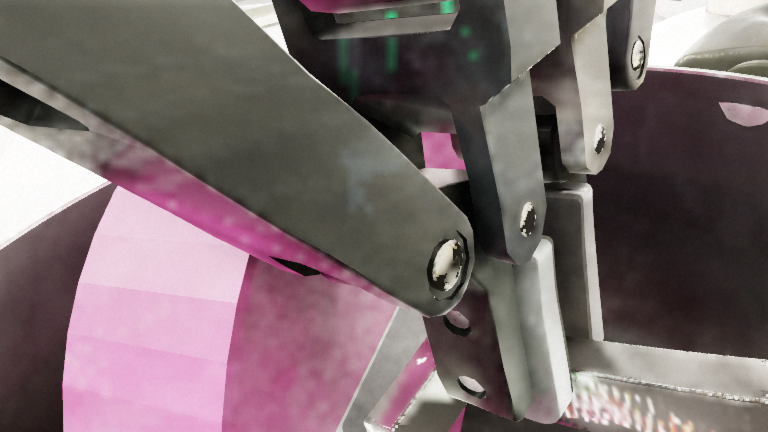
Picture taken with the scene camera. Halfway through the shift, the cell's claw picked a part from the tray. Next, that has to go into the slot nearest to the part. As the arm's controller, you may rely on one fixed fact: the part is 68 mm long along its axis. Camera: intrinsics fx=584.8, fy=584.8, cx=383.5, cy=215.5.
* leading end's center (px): (444, 345)
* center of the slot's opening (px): (404, 340)
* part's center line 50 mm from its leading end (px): (685, 381)
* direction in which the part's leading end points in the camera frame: [-0.71, 0.04, 0.70]
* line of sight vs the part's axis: 51.8 deg
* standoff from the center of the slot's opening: 9 mm
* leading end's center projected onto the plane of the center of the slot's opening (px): (404, 339)

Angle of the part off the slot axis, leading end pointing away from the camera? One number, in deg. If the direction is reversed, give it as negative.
20.2

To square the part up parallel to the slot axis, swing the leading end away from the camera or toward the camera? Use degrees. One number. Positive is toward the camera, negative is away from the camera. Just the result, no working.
20.2

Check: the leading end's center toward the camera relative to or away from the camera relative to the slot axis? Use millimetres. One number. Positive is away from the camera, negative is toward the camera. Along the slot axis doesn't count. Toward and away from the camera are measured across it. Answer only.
0
